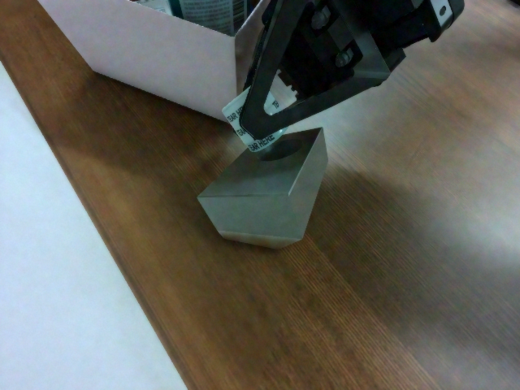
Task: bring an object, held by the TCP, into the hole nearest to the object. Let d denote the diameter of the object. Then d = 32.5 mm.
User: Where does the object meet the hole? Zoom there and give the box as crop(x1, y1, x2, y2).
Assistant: crop(200, 50, 350, 200)
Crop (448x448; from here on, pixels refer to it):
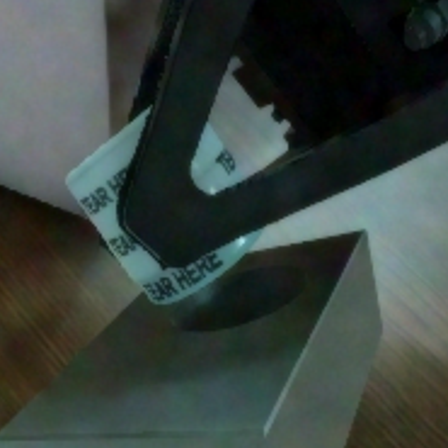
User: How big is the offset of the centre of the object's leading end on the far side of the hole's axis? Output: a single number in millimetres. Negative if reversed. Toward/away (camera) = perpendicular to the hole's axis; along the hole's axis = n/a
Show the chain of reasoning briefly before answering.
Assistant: Leading end at (208, 262), hole at (237, 296)
Gap along the axis ≈ 10.6 mm
Pushed straight in, it lands at (222, 304)
Its miss has a component of 2.4 px to the near side
Scale that way ≈ 1.47 px/mm
Offset = 2.4 / 1.47 = 1.6 mm
=> -1.6
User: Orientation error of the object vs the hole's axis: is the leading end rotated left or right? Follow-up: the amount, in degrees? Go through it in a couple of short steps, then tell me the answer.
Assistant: Leading end at (208, 262)
30 mm back along its center line: (128, 143)
If it were straight, that would be at (164, 121)
The difference has a component of 41.3 px left
At about 4.9 px/mm, that's 41.3 / 4.9 = 8.4 mm
Its rear end leans asin(8.4 / 30) = 16° that way, so its leading end points right
=> right, 16°
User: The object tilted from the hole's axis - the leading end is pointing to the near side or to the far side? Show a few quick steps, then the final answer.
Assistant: If it were straight, the object would be seen about 74° from end-on
It's seen about 77° from end-on
Its rear end leans 77 - 74 = 3° to the far side, so its leading end points to the near side
=> near side
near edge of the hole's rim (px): (246, 323)
